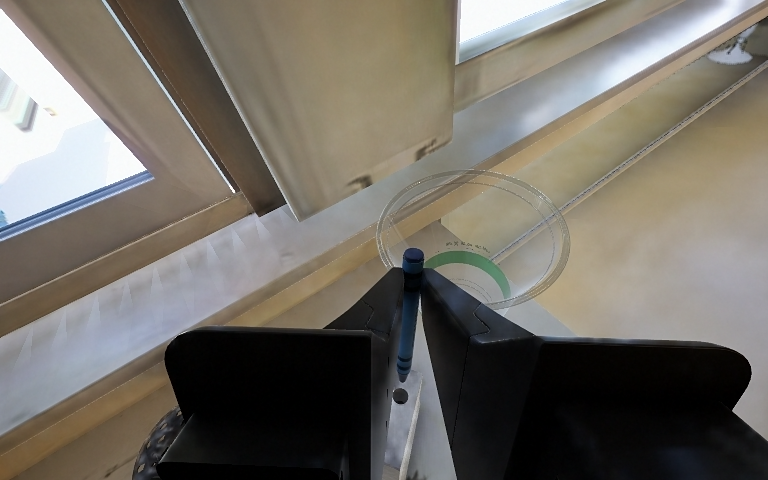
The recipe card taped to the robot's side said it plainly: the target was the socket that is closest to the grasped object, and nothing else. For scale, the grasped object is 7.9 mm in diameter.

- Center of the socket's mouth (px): [400, 396]
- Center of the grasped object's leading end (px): [402, 379]
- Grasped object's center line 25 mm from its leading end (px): [404, 352]
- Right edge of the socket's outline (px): [408, 397]
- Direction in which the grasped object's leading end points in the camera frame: [-0.01, 0.82, 0.57]
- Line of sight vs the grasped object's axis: 29 degrees
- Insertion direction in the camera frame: [-0.01, 0.83, 0.55]
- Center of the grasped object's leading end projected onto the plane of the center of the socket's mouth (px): [401, 391]

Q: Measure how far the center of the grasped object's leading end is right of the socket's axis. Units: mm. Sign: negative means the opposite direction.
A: 0.3

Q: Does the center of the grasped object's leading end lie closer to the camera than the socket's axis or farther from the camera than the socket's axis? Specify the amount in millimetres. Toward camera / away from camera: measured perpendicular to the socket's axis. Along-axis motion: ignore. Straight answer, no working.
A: 2.5 mm farther

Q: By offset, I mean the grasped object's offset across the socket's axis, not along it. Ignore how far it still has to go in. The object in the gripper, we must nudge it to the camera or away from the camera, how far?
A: To the camera, 2.5 mm.

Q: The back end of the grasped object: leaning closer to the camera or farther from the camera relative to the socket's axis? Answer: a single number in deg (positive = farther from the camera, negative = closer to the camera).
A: -1

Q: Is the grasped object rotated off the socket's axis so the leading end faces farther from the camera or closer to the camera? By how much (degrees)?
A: 1 degree farther
